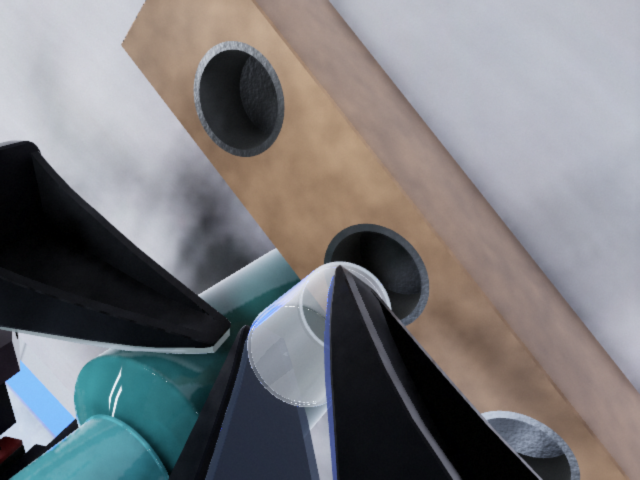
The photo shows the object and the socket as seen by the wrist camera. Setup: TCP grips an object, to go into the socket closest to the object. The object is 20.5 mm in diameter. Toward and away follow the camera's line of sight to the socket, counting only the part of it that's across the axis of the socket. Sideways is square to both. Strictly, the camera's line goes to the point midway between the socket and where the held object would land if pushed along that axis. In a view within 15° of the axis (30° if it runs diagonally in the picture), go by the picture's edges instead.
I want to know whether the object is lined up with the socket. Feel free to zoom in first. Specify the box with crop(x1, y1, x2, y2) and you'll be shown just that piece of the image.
crop(230, 180, 470, 420)
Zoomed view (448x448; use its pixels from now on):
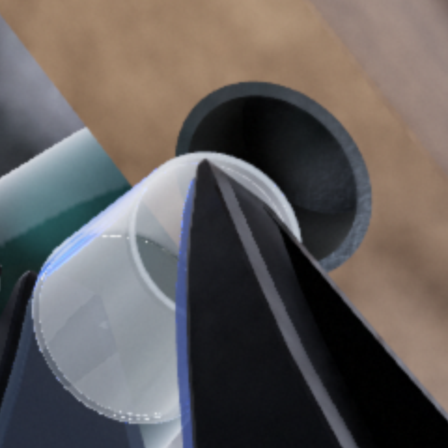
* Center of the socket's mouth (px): x=268, y=183
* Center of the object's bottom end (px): x=213, y=239
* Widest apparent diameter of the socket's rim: 187 px
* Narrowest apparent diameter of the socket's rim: 151 px
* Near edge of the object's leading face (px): x=273, y=182
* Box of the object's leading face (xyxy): [130, 152, 301, 324]
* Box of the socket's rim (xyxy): [187, 95, 356, 266]
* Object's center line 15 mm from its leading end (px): x=163, y=289
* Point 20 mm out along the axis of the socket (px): x=186, y=261
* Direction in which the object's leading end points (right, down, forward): [0.37, -0.22, 0.90]
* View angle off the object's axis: 28 degrees
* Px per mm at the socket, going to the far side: 7.0
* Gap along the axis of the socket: 8.3 mm

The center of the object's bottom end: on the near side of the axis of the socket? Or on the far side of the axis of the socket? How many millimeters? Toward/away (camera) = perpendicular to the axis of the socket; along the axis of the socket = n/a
Far side, 5.1 mm

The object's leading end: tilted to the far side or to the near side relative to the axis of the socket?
Far side

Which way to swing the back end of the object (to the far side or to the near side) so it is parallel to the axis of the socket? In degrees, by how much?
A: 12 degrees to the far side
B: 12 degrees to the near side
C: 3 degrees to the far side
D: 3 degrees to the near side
A
